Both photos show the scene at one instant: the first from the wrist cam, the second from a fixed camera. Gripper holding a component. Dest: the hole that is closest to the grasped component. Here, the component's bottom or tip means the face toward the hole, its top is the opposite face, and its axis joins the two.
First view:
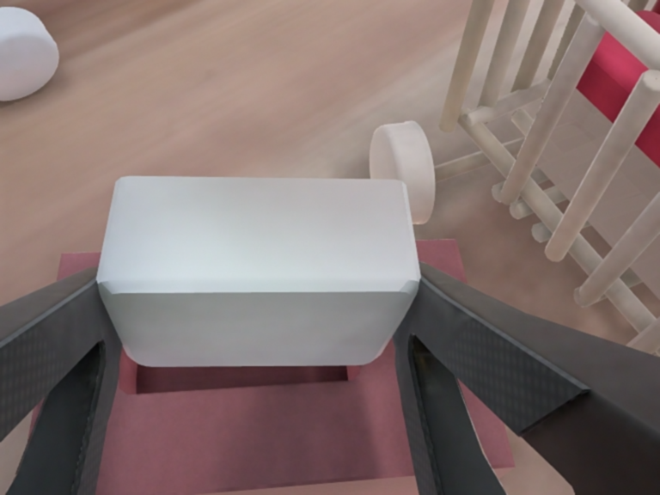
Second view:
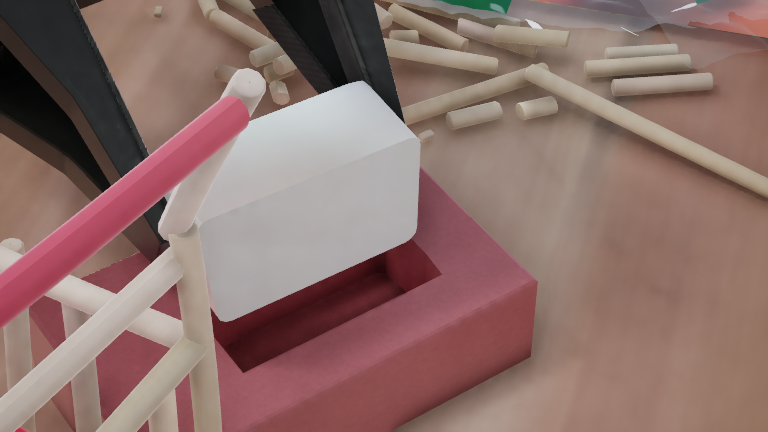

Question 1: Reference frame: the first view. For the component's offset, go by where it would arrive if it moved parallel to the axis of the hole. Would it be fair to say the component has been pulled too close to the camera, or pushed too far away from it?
pulled

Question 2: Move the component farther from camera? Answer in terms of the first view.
Yes

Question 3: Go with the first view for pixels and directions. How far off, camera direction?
2.4 mm too close to the camera.

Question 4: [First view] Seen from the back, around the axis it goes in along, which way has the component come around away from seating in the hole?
Clockwise

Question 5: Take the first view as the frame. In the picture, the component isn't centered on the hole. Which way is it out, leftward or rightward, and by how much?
Rightward, 4.7 mm

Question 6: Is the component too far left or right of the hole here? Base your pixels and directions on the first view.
right

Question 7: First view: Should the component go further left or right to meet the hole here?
left
